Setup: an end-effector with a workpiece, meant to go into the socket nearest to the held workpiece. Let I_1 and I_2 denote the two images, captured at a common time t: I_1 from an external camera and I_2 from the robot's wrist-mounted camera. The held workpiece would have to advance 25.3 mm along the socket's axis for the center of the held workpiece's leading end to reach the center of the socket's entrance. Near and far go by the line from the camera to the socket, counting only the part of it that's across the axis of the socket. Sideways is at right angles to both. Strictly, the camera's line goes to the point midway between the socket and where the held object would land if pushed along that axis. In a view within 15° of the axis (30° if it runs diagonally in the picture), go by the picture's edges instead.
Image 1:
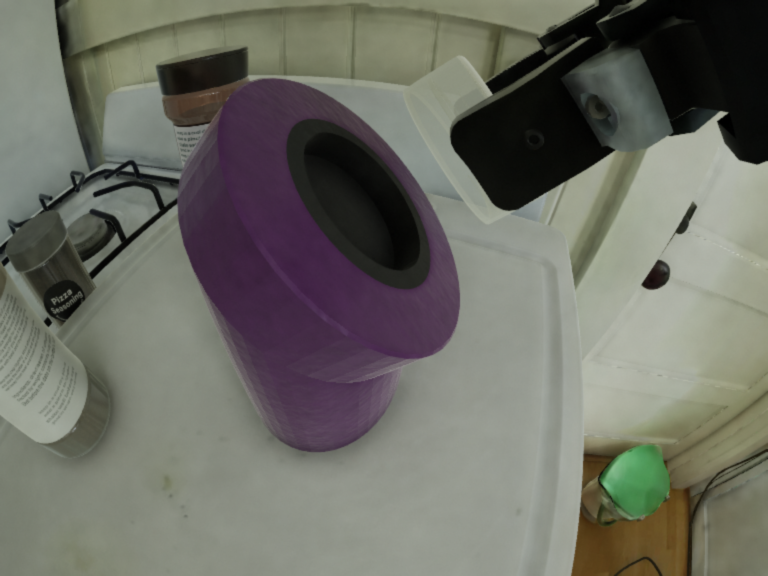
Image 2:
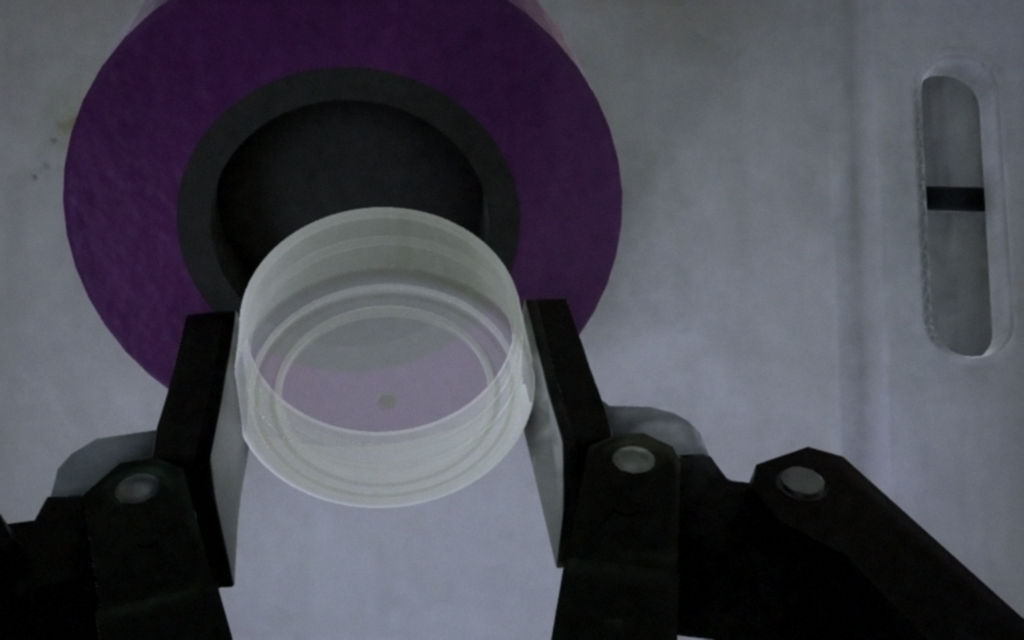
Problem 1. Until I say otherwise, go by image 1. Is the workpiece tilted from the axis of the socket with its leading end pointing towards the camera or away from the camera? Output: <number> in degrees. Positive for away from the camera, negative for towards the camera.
-1
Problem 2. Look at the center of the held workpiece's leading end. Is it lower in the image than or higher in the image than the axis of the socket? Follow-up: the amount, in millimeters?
Lower, 3.6 mm
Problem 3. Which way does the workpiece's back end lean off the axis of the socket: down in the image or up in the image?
Down
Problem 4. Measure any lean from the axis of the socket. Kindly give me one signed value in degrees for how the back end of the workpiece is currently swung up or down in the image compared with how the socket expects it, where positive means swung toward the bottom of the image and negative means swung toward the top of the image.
+3°
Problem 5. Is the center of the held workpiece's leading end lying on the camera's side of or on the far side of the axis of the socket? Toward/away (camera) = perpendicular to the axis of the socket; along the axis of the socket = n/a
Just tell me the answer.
Far side
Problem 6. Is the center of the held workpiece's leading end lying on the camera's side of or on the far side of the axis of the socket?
Far side
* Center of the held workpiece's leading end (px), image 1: (450, 154)
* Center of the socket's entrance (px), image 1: (368, 196)
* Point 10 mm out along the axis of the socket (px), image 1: (395, 177)
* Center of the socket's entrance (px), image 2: (351, 230)
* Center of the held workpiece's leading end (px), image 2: (382, 329)
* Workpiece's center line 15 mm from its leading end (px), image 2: (385, 388)
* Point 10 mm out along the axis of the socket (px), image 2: (351, 258)
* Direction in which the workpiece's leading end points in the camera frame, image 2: [-0.12, -0.57, 0.81]
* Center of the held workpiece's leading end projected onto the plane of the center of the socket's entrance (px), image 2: (380, 252)
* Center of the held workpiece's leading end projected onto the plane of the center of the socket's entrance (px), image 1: (382, 201)
